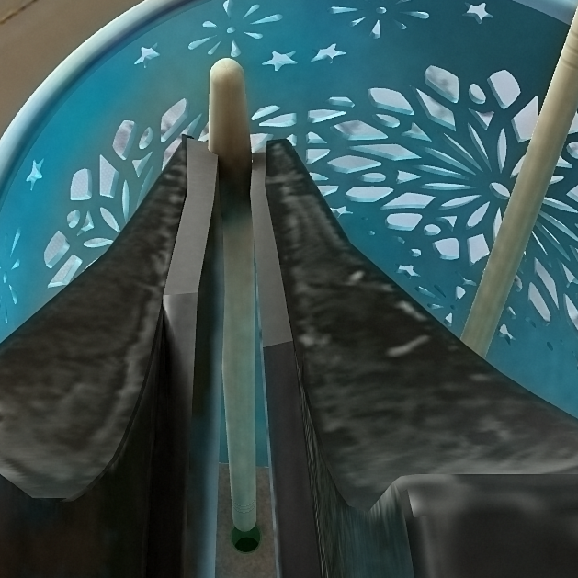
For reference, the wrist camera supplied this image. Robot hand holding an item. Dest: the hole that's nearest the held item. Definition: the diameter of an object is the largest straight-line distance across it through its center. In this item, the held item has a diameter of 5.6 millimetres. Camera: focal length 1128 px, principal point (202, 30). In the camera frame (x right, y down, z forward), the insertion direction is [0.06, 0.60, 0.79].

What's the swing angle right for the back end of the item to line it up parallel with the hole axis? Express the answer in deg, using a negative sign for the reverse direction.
-1

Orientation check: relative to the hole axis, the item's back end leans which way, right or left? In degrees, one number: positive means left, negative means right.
-1

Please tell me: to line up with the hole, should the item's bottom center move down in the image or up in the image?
Down

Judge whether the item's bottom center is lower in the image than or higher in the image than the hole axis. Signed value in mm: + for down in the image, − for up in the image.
-3

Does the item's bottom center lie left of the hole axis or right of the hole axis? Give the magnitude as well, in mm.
0 mm
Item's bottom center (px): (244, 520)
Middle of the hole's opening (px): (245, 536)
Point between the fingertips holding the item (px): (230, 133)
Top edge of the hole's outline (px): (245, 521)
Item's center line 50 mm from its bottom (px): (242, 458)

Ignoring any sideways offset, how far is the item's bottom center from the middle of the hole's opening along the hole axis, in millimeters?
Unclear from nearly end-on: probably 0 to 10 mm. A look from the side would help.
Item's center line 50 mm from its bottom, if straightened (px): (238, 458)
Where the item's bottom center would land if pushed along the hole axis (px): (244, 521)
